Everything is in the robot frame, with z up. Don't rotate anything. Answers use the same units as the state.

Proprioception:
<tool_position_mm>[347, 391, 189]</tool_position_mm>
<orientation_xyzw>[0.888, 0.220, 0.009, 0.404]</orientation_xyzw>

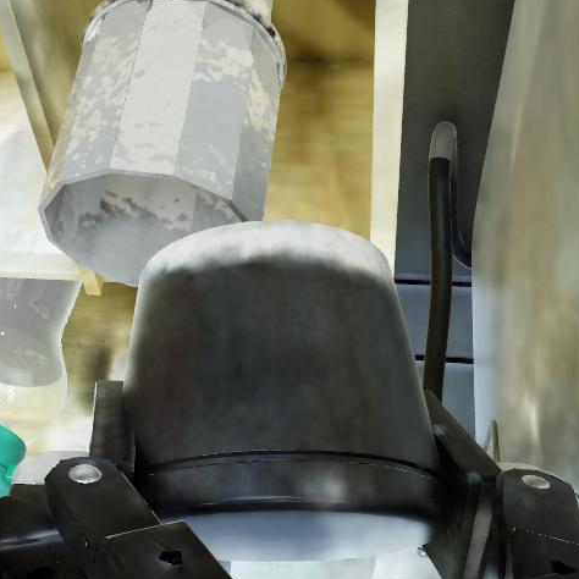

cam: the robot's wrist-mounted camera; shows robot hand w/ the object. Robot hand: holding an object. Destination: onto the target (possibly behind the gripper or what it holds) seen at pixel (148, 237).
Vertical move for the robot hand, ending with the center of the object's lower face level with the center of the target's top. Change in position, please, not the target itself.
[0, 0, -10]
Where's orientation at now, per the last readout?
[0.888, 0.220, 0.009, 0.404]
